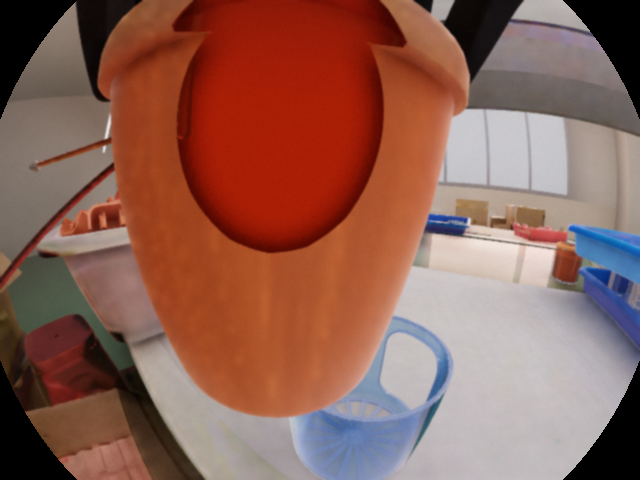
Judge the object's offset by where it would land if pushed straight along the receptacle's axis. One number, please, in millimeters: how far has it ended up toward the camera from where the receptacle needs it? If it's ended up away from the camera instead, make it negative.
+12 mm
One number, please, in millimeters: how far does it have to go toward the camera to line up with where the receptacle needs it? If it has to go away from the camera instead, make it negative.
-12 mm
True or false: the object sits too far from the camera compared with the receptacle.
False
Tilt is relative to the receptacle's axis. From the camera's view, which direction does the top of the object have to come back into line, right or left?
Left
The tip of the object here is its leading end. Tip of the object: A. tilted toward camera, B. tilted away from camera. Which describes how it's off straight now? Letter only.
B
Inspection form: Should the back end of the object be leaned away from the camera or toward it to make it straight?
The back end should be leaned 13° away from the camera.
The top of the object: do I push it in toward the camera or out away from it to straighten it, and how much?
Out away from the camera, 13 degrees
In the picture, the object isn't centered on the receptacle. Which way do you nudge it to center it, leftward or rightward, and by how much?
Rightward, 26 mm
